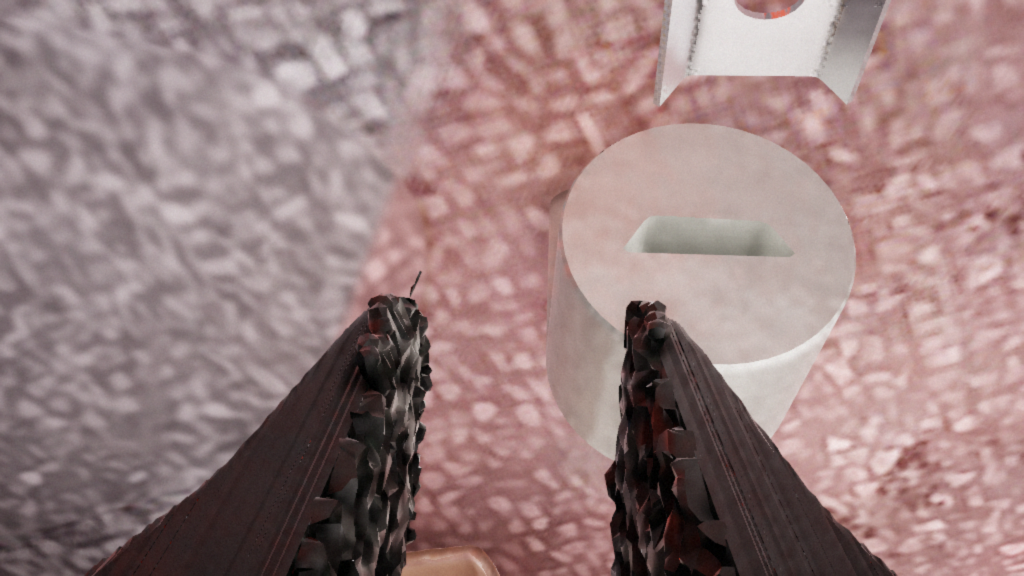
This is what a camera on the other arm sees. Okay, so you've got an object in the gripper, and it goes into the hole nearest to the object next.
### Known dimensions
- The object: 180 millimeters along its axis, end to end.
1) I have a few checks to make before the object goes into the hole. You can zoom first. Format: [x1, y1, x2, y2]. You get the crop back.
[520, 0, 950, 430]
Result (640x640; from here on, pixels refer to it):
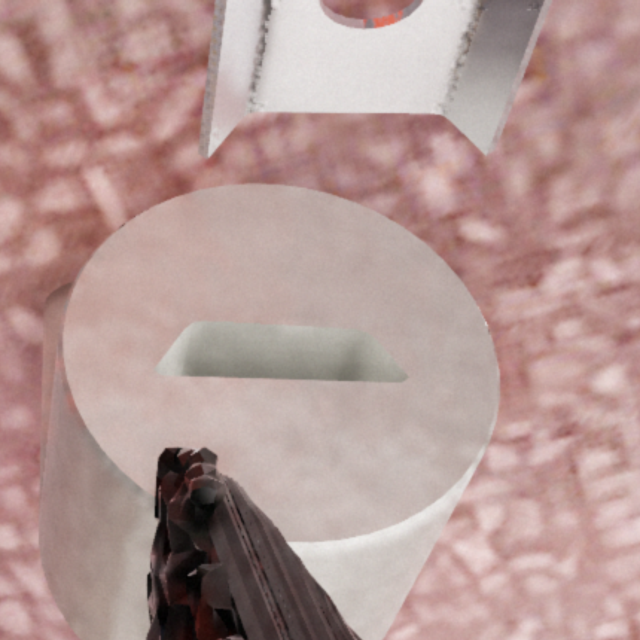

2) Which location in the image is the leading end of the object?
(343, 129)

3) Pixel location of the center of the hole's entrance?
(279, 350)

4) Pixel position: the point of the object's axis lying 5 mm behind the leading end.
(353, 86)

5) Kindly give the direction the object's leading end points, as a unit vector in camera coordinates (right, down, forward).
[0.04, 0.45, 0.89]

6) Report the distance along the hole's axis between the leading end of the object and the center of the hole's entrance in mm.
29.4 mm

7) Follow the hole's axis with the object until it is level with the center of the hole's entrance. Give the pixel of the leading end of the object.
(275, 353)

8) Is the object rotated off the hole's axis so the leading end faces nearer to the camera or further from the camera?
Further

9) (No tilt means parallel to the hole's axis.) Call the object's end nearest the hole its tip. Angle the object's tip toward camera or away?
toward

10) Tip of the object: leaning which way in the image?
Right

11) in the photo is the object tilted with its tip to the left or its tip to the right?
right
